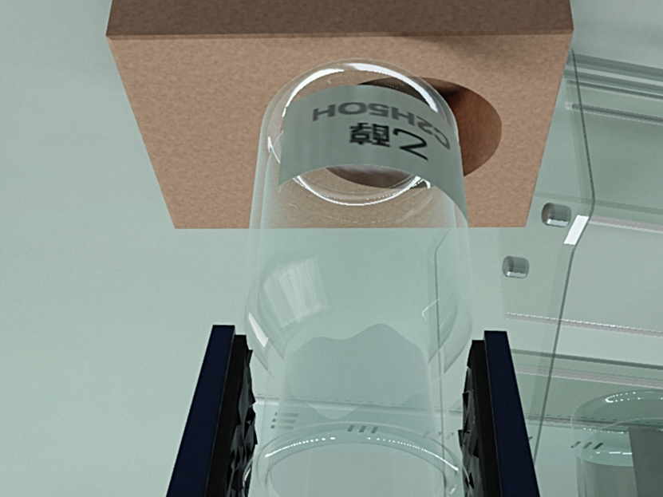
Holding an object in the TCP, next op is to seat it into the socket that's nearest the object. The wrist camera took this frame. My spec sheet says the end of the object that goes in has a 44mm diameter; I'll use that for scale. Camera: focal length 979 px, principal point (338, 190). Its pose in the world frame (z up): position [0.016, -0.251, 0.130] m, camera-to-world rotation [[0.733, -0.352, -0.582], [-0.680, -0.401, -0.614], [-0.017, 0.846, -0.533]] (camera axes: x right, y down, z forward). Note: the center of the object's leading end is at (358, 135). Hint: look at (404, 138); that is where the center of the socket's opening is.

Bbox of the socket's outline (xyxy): [309, 76, 501, 188]
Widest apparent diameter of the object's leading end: 194 px
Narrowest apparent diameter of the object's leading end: 149 px
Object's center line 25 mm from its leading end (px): (357, 213)
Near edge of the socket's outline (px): (405, 76)
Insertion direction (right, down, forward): [0.02, -0.85, 0.53]
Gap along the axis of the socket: 5.3 mm
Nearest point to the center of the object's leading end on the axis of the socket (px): (404, 156)
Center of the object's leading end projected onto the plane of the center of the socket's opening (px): (358, 116)

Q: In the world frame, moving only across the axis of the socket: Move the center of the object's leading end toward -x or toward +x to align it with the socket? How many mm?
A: 2.4 mm +x

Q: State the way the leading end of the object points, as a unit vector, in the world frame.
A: [-0.17, -0.19, -0.97]

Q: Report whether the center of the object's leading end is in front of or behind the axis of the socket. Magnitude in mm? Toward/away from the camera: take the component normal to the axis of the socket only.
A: 8.7 mm in front

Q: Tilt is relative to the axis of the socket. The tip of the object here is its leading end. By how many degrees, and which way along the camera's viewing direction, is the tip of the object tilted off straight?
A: 14.7° away from the camera

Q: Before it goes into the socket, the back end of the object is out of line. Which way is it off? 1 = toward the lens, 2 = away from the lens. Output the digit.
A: 1

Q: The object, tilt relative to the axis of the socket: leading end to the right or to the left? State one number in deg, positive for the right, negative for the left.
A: -0.3
